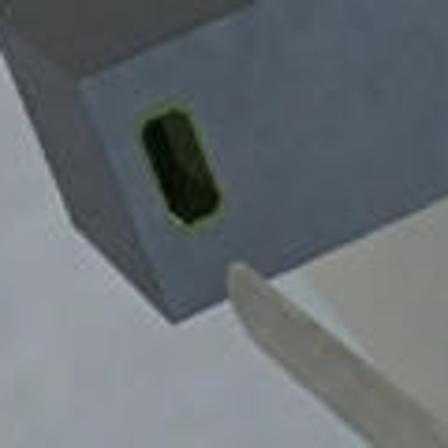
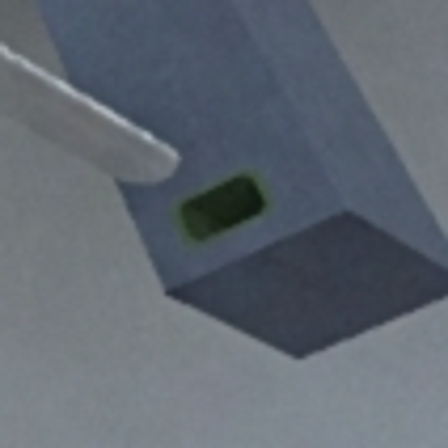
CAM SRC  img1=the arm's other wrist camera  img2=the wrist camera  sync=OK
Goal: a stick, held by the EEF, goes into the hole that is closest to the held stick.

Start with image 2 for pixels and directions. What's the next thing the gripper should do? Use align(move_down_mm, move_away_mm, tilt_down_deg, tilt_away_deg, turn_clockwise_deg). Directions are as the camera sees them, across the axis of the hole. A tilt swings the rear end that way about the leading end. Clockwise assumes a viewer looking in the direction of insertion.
align(0.0, 5.0, 1, -1, -4)
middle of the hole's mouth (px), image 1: (180, 167)
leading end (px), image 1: (238, 294)
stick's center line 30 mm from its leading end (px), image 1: (375, 411)
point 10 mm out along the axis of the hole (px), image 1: (214, 195)
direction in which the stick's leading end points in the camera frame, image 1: [-0.36, -0.32, 0.88]
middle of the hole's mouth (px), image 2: (221, 207)
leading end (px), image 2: (160, 172)
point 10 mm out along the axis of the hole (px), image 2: (181, 185)
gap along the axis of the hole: 24.5 mm
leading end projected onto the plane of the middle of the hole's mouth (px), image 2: (261, 229)
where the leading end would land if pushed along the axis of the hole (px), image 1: (153, 218)

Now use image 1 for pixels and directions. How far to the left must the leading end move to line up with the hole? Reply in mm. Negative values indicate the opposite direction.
-2.6

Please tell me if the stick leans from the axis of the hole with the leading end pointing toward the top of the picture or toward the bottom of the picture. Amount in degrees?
0 deg
